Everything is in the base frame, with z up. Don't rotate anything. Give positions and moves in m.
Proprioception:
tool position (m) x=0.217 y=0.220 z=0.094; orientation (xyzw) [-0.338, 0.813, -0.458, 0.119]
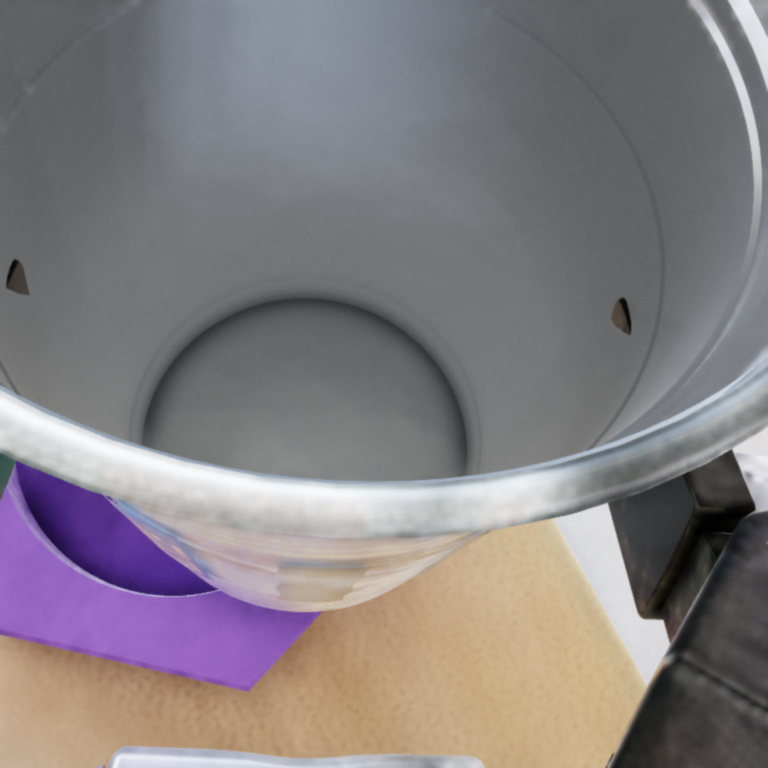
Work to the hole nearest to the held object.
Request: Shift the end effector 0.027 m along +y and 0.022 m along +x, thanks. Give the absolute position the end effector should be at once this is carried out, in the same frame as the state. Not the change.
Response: x=0.239 y=0.247 z=0.094
